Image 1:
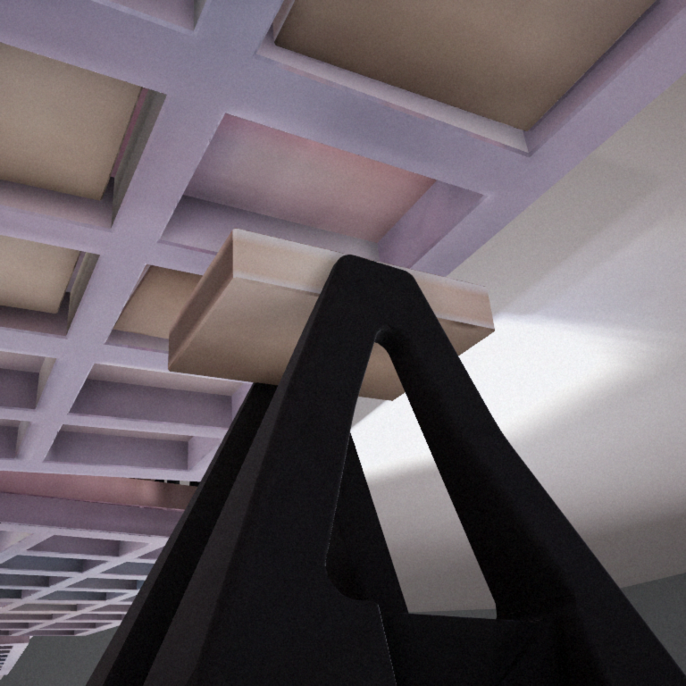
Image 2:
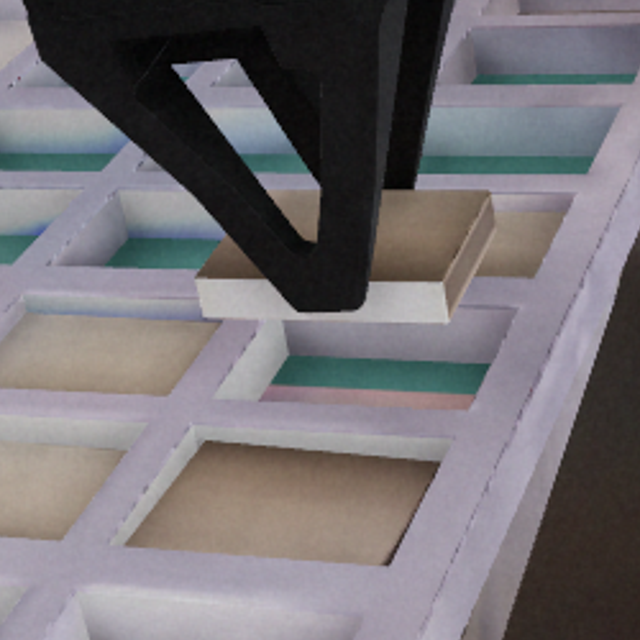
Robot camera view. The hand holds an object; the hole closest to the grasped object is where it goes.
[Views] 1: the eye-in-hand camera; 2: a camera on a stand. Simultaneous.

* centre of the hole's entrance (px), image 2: x=366, y=352
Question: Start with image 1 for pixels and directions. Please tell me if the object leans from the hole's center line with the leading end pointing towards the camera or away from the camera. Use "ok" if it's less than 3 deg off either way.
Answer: ok
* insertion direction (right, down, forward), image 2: [0.14, 0.87, 0.47]
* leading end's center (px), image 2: x=352, y=274
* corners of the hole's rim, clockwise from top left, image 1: x=224, y=112, x=486, y=194, x=383, y=290, x=157, y=241
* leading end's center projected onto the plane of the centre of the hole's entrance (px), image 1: x=318, y=224
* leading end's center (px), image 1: x=325, y=306
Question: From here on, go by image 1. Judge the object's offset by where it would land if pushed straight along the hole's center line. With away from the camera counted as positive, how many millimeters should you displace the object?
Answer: -2 mm
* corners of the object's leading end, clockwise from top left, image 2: x=267, y=229, x=497, y=231, x=449, y=325, x=203, y=319
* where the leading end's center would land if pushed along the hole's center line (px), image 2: x=367, y=357
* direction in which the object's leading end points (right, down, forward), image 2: [0.15, 0.86, 0.48]
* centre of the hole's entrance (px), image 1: x=319, y=218
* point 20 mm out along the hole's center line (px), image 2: x=352, y=270
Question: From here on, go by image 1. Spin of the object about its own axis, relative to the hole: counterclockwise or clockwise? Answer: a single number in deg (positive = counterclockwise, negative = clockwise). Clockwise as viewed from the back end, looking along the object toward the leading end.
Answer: 1
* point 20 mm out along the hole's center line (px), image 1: x=326, y=301
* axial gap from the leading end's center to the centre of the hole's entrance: 2.0 cm
